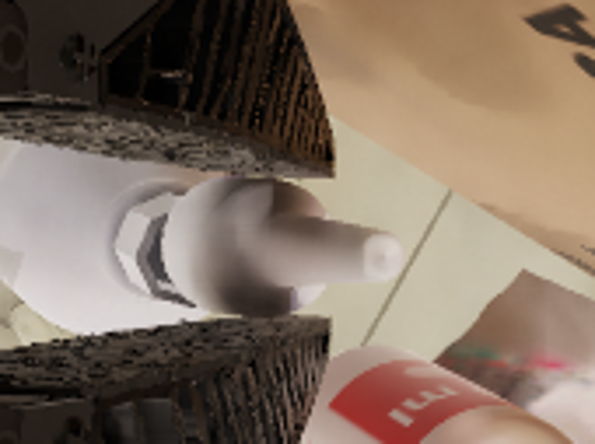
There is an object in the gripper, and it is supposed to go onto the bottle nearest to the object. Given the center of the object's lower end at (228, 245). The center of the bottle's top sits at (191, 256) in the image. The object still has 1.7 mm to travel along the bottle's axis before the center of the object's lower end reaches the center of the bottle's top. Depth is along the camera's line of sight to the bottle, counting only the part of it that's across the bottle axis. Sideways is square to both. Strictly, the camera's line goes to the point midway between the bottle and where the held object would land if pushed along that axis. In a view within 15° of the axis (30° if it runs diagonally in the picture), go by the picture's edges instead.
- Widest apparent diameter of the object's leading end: 138 px
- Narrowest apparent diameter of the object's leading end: 134 px
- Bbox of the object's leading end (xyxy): [158, 176, 293, 314]
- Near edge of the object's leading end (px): (167, 211)
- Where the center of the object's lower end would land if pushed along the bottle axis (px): (225, 243)

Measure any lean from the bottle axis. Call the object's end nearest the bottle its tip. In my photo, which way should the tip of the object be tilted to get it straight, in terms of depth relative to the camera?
Away from the camera

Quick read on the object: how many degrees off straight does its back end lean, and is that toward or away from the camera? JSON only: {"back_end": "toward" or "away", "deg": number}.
{"back_end": "away", "deg": 3}

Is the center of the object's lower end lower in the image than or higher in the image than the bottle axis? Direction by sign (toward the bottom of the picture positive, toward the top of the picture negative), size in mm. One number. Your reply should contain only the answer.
-3.8

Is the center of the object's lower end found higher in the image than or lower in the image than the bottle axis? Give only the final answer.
Higher

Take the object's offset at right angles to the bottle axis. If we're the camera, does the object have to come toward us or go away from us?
toward us

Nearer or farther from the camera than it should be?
farther

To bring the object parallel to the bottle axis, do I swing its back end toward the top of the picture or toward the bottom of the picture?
Down

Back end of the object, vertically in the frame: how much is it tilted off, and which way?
10°, up
